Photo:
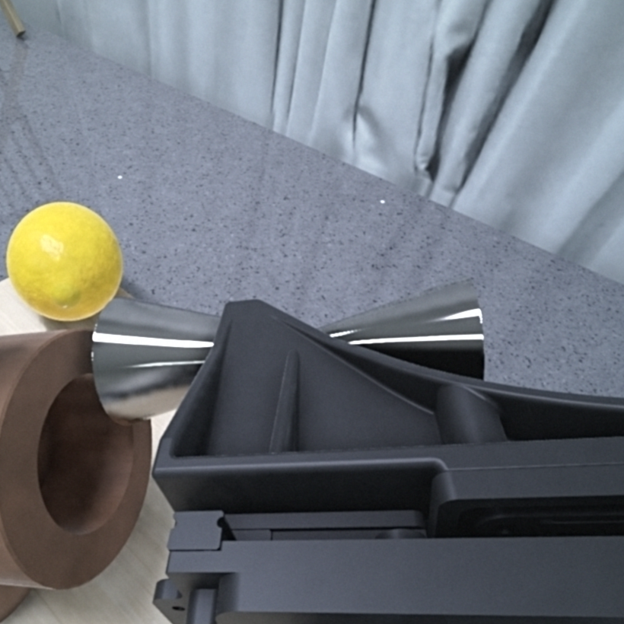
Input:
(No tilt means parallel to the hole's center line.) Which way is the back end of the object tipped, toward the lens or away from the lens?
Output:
Away from the lens
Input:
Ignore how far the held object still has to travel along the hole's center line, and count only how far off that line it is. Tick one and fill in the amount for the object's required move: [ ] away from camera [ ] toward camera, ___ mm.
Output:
Toward camera, 12.6 mm
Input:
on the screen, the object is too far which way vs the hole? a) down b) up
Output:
b
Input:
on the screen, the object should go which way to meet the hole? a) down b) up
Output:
a
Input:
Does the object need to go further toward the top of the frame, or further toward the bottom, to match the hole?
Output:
Further toward the bottom
